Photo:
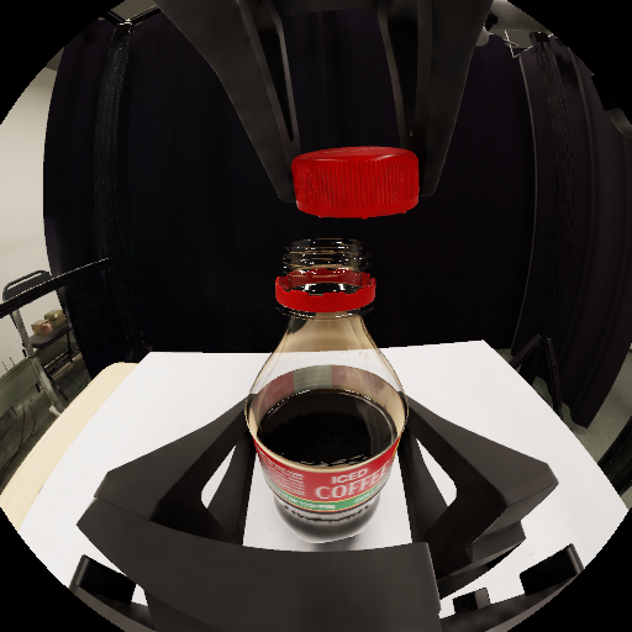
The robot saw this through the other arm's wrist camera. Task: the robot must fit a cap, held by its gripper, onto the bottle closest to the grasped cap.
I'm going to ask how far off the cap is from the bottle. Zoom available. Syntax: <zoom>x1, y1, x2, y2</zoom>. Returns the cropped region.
<zoom>170, 20, 500, 350</zoom>
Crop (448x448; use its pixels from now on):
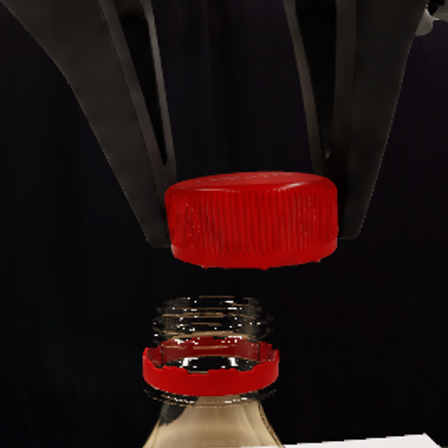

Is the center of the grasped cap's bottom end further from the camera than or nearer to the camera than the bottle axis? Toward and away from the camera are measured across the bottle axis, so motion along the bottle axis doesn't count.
nearer

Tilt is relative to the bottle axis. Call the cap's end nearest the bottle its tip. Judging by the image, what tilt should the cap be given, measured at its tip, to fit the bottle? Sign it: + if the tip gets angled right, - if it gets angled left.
-4°

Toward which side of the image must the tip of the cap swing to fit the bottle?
Left

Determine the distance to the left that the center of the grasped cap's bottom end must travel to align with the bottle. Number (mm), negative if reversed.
8.9

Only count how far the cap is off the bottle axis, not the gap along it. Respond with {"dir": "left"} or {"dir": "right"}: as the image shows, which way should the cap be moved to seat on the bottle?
{"dir": "left"}

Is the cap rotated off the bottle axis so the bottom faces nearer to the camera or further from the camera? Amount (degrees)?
18° further

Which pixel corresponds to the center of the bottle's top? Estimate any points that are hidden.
(209, 300)

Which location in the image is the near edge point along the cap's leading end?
(263, 270)

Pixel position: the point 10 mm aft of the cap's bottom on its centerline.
(250, 190)

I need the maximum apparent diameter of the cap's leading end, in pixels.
163

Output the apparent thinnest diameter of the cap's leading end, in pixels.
45

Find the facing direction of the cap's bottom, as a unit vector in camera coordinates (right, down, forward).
[0.13, 0.74, 0.66]

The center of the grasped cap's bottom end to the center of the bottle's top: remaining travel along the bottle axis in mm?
11.8 mm

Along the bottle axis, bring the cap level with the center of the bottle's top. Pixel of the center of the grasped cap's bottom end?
(254, 306)

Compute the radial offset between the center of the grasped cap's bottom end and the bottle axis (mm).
12.5
